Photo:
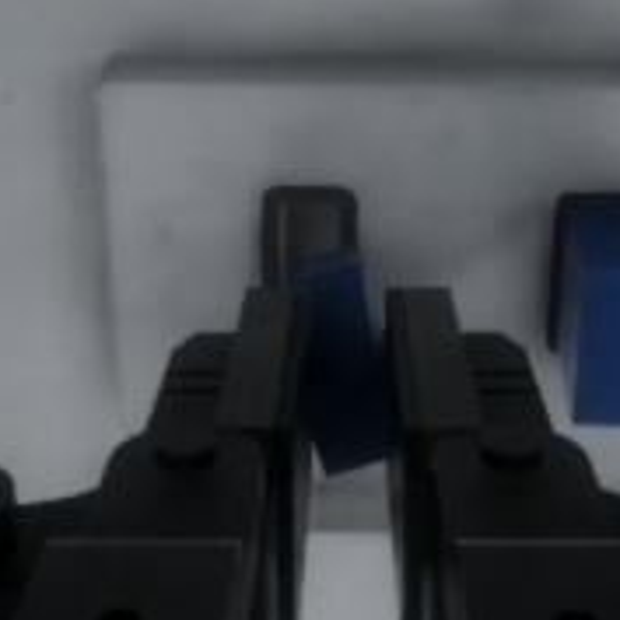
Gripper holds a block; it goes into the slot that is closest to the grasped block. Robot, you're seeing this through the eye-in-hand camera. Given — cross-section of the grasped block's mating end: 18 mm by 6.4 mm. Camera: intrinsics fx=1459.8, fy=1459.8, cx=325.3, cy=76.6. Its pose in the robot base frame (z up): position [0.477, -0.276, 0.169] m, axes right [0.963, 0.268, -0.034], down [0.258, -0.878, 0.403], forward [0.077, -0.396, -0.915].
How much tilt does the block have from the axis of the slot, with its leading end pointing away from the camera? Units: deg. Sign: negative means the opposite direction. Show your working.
If it were straight, the block would be seen about 33° from end-on
It's seen about 23° from end-on
Its tail end leans 33 - 23 = 10° nearer to the camera, so its leading end points further from the camera
=> 10
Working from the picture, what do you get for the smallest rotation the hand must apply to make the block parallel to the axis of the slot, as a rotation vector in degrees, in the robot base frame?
[10, 2, 0]
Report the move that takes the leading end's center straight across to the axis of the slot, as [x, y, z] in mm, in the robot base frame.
[-5.4, 0.6, 0.0]
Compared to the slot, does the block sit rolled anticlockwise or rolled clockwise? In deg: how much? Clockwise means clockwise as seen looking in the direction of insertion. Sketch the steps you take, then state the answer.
Across its leading end, its midline runs from (323,328) to (374,312)
Matched to the slot, that would run from (322,320) to (376,320)
So it's rolled about 19° anticlockwise
=> anticlockwise, 19 degrees
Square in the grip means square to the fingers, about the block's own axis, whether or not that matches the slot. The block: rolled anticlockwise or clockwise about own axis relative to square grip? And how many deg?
anticlockwise, 18 degrees
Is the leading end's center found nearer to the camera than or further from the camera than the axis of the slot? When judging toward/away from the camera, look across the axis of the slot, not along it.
further
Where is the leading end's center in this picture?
(349,320)
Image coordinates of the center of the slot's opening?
(309,271)
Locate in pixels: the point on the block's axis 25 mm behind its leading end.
(349,416)
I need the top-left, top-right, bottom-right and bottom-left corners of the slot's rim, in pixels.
(277,201), (340,202), (339,338), (279,337)
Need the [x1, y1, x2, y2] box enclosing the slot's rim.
[277, 201, 340, 338]
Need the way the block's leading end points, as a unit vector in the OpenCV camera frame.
[0.01, -0.23, 0.97]
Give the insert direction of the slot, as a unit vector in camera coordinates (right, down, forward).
[0.03, -0.40, 0.91]
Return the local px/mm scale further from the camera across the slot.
7.0
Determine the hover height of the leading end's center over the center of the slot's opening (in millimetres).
7.4 mm
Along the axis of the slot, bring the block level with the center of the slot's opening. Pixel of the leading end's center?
(350,286)
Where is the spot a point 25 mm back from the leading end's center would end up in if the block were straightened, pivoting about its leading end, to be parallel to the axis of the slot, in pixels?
(344,454)
